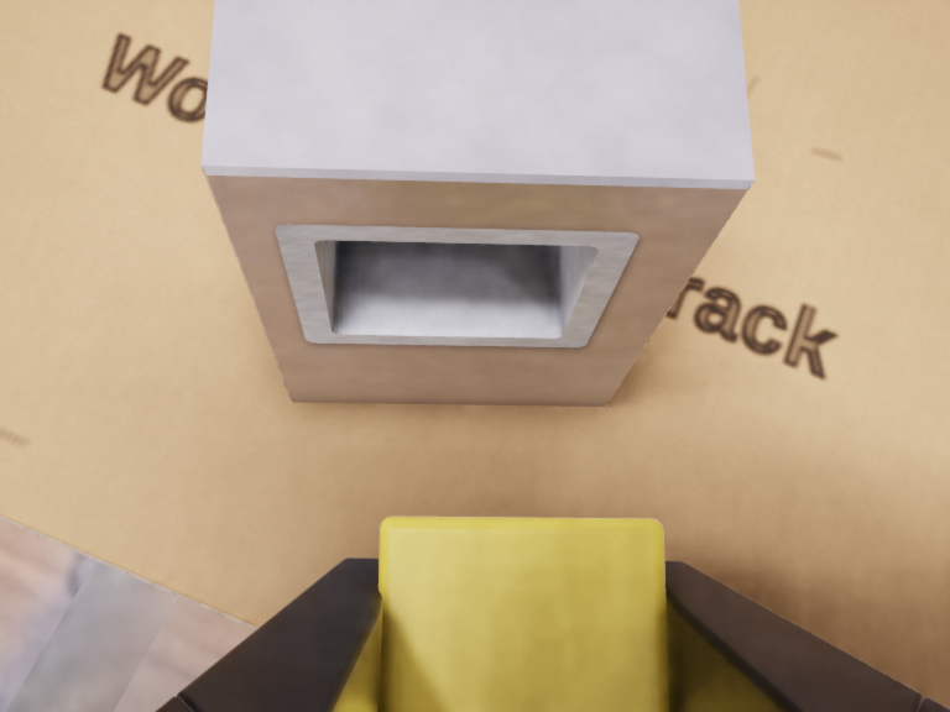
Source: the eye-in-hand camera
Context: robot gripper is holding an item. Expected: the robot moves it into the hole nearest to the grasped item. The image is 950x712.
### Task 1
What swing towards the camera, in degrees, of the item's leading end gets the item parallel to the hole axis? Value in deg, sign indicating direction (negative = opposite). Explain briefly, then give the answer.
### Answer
If it were straight, the item would be seen about 81° from end-on
It's seen about 86° from end-on
Its back end leans 86 - 81 = 5° away from the camera, so its leading end points towards the camera
Answer: -5
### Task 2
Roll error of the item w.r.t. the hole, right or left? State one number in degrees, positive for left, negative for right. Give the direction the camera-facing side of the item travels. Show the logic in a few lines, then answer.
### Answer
Across its leading end, its midline runs from [387, 524] to [640, 527]
Matched to the hole, that would run from [387, 524] to [639, 527]
So it's rolled about 2° left
Answer: 2
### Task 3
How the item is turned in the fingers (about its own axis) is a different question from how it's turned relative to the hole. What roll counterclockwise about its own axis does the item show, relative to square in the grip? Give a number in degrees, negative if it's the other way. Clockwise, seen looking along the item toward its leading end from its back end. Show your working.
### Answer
Across its leading end, its midline runs from [387, 524] to [640, 527]
Square in the fingers, that would run from [387, 524] to [639, 527]
So it's rolled about 2° counterclockwise
Answer: 2
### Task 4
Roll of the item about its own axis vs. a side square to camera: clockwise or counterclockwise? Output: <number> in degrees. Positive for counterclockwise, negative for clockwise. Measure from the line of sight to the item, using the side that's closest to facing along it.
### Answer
-3
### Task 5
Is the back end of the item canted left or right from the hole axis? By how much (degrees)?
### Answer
Left, 1°
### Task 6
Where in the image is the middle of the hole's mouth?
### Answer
[452, 295]
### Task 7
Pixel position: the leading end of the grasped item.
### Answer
[514, 526]
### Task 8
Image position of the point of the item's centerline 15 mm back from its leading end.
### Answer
[514, 682]
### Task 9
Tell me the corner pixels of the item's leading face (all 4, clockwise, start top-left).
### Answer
[379, 515], [665, 517], [620, 534], [393, 532]
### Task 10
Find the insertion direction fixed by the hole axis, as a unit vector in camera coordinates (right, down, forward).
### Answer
[0.00, -0.95, 0.31]
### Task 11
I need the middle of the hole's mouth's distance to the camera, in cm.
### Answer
11.5 cm
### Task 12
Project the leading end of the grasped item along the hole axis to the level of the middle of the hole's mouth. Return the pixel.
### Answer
[511, 295]
